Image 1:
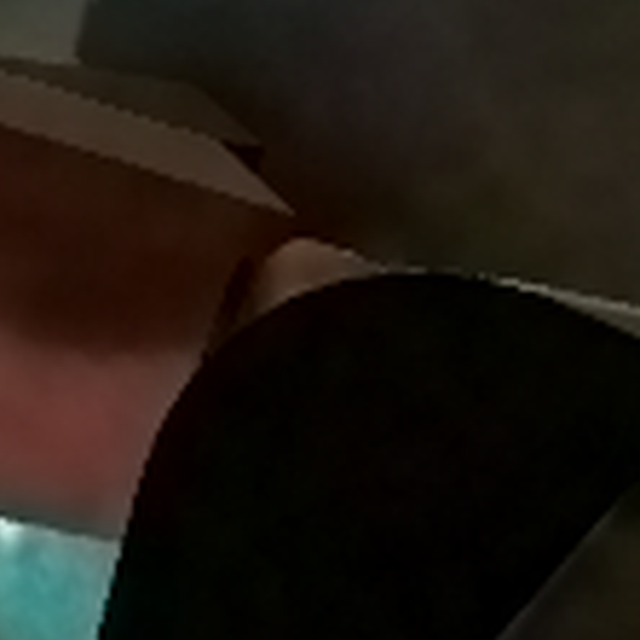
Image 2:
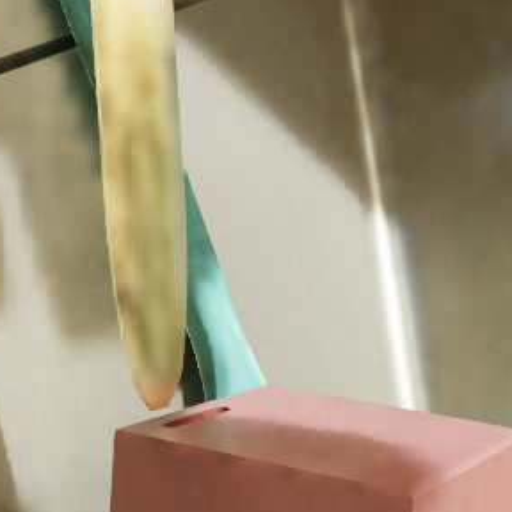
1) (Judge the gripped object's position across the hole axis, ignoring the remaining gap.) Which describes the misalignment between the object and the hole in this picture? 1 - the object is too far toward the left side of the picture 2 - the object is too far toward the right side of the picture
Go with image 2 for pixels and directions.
1
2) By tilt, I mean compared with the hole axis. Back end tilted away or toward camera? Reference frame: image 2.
away
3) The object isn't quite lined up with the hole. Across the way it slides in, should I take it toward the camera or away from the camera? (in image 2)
away
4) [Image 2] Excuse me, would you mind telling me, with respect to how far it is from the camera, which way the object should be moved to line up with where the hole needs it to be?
Farther from the camera
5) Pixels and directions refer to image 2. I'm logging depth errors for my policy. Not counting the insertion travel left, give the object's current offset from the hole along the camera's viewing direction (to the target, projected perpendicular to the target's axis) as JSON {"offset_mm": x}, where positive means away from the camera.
{"offset_mm": -5.6}
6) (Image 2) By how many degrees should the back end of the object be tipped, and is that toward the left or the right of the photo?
7°, toward the right.
